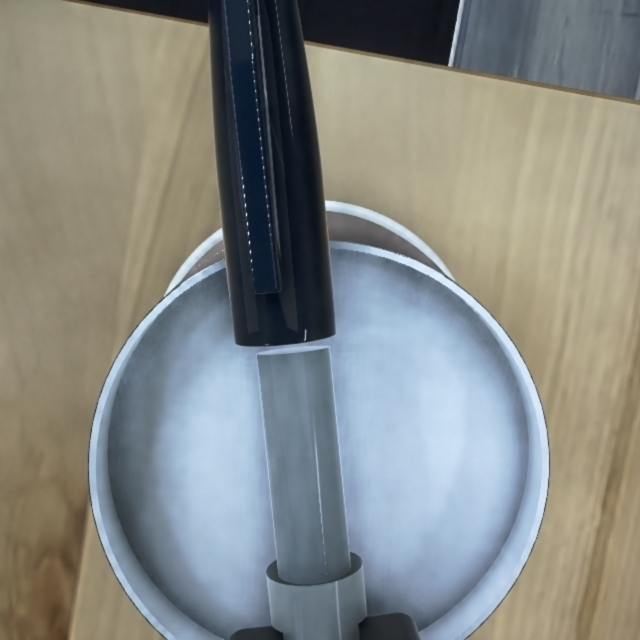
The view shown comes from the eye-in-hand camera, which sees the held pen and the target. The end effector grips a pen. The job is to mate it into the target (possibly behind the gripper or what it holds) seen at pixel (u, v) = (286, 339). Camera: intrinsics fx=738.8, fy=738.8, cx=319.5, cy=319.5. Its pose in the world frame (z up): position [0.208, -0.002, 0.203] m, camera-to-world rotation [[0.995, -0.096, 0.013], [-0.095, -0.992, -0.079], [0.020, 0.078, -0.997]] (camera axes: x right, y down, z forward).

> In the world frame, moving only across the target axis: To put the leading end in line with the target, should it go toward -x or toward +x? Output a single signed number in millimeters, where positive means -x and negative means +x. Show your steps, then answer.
Move to the right ≈ -0.7 mm, along [1.00, 0.00, -0.03]
Move further from the camera ≈ 0.1 mm, along [-0.03, 0.00, -1.00]
x: -0.7 × 1.0 + 0.1 × -0.03 = -0.7 mm
So: +0.7
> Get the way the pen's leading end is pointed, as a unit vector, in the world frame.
[0.00, 1.00, -0.04]
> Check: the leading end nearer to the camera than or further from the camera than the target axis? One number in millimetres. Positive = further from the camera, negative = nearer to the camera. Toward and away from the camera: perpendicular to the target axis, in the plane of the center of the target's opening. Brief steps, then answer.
Leading end at (292, 350), target at (286, 339)
Gap along the axis ≈ 1.3 mm
Pushed straight in, it lands at (291, 339)
Its miss has a component of 0.1 px nearer to the camera
Scale that way ≈ 0.8 px/mm
Offset = 0.1 / 0.8 = 0.1 mm
So: -0.1
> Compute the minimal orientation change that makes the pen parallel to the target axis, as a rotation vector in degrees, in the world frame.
[2, 0, 0]
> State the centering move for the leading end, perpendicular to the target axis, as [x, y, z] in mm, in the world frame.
[-0.7, 0.0, -0.1]
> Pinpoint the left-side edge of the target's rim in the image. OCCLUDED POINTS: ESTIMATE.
(243, 344)
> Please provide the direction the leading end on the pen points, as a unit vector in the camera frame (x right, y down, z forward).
[-0.10, -0.99, -0.04]
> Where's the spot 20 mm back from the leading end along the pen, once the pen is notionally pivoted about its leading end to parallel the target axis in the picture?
(308, 510)
